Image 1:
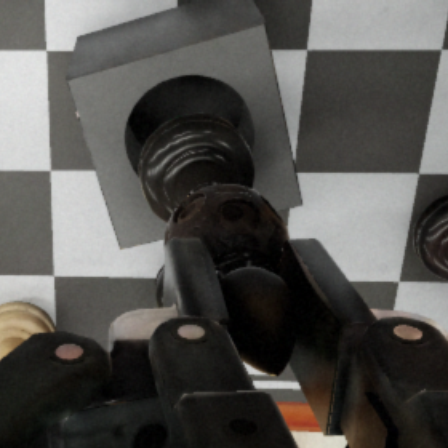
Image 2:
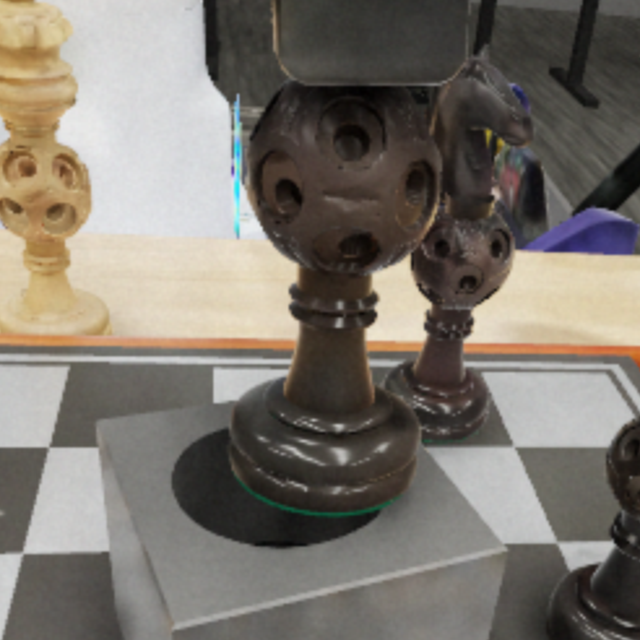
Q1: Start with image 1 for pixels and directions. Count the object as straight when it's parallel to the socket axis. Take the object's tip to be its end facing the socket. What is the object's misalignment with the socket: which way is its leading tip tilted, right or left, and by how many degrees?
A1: Left, 5 degrees
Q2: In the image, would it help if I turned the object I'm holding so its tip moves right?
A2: Yes
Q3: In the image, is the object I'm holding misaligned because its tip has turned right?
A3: No
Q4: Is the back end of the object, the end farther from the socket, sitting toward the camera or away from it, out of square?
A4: Away from it
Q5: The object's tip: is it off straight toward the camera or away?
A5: Toward, by 3°.
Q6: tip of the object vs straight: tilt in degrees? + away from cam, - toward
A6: -3°
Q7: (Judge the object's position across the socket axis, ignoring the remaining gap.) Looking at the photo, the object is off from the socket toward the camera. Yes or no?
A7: No
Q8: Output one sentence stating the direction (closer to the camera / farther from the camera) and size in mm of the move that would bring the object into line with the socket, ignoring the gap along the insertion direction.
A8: Move it 6.5 mm closer to the camera.
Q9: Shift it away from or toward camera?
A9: Toward
